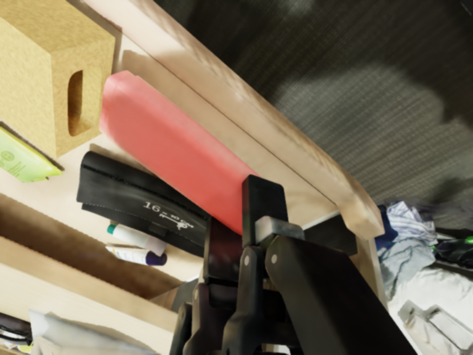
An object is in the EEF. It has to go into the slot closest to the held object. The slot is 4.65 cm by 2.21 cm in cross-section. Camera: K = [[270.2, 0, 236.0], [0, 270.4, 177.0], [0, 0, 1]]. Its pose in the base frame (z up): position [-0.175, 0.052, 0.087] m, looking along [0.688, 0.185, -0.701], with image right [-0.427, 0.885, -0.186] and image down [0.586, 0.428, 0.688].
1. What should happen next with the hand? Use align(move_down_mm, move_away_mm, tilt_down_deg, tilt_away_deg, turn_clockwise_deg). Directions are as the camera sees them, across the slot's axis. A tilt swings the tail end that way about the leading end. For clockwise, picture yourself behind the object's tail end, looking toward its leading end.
align(10.3, -0.8, -1, 0, -1)
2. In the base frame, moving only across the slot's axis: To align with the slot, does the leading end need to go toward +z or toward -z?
+z
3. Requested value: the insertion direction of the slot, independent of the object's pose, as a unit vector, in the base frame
[0.00, -0.96, -0.28]
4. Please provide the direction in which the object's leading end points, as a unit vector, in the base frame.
[-0.01, -0.96, -0.28]
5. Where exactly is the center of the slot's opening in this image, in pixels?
(84, 103)
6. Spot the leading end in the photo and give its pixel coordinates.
(113, 102)
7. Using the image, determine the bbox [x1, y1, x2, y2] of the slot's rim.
[67, 66, 101, 136]
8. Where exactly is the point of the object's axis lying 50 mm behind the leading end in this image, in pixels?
(182, 155)
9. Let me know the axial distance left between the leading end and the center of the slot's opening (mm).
12 mm
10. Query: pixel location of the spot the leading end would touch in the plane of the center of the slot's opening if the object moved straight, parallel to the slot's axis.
(96, 90)
